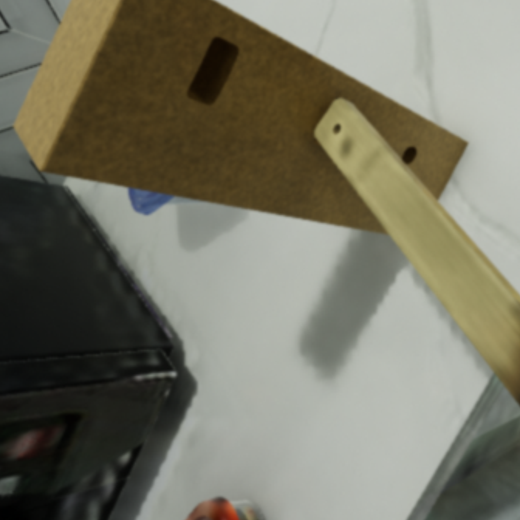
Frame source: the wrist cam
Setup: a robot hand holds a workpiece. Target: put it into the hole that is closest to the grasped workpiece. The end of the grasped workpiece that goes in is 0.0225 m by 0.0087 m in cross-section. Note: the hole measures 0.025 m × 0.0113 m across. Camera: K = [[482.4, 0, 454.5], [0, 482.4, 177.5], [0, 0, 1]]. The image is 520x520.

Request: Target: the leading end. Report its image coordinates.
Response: (330, 116)
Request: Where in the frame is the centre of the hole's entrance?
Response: (333, 122)
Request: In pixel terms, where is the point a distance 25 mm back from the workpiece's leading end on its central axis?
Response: (354, 145)
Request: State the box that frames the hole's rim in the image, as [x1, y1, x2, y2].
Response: [314, 97, 351, 147]
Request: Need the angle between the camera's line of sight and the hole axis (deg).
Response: 41
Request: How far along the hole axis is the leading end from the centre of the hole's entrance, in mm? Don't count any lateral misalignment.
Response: 2.5 mm
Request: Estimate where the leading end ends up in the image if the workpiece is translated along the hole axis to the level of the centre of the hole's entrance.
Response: (327, 114)
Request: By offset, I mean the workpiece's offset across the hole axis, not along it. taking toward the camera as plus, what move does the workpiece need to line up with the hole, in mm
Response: -5.7 mm
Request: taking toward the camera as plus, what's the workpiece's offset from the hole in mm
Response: +5.7 mm
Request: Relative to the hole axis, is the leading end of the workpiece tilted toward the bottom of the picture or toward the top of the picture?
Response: up
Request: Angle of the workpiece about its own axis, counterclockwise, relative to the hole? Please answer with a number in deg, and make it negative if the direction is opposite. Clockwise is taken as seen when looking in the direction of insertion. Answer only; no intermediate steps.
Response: 0
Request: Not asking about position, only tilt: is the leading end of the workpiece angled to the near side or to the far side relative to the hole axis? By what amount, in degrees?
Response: 3° to the far side
